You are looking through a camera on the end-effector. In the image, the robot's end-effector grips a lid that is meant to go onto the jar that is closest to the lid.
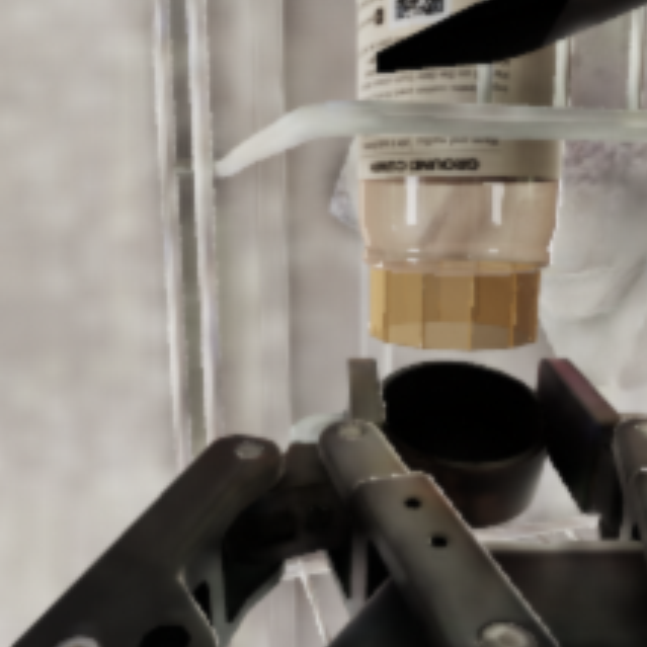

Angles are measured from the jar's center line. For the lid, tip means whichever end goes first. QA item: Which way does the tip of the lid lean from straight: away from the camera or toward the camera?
The tip leans 20° toward the camera.
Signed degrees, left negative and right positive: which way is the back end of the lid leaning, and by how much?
-5°
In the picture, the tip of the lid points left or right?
right
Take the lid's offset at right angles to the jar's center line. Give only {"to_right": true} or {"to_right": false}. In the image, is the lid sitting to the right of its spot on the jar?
{"to_right": true}
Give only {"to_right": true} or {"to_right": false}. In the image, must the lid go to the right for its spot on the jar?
{"to_right": false}
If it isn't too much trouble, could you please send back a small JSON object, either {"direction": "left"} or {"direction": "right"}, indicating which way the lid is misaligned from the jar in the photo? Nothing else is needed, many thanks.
{"direction": "right"}
